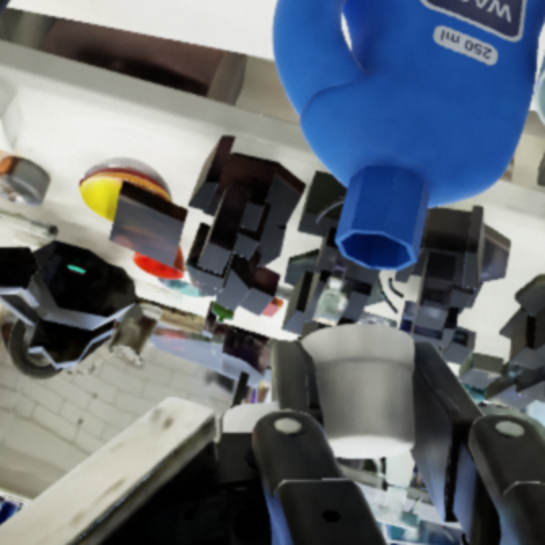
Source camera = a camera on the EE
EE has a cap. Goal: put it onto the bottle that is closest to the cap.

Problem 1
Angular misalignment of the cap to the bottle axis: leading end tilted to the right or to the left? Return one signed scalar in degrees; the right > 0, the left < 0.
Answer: -15
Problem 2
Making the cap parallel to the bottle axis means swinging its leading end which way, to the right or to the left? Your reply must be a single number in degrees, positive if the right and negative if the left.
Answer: 15
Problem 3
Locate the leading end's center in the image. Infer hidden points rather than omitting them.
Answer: [355, 344]
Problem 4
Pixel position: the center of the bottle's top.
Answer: [375, 250]
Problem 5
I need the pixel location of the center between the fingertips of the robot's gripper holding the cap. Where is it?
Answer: [351, 378]
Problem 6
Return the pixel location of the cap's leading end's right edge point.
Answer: [412, 344]
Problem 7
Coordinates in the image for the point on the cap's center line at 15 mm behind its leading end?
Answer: [360, 410]
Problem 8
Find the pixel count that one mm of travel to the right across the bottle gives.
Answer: 4.2
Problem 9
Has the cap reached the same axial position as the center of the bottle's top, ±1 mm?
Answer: No
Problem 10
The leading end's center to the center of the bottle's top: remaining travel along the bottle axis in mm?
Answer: 24.5 mm
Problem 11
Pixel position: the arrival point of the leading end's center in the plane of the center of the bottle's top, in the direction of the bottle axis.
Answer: [376, 251]
